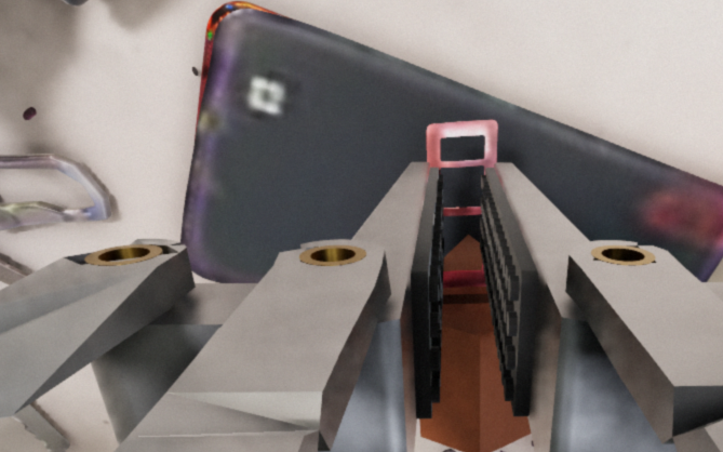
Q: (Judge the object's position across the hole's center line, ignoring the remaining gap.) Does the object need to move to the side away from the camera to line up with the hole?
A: No
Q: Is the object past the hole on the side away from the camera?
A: Yes
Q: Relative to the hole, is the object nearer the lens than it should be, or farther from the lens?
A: Farther
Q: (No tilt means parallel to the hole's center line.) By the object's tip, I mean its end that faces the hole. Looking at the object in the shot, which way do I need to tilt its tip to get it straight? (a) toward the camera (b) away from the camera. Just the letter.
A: b
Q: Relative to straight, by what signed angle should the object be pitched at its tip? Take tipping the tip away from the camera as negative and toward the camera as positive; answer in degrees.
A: -9°
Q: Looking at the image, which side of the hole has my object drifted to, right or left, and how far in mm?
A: Left, 4 mm
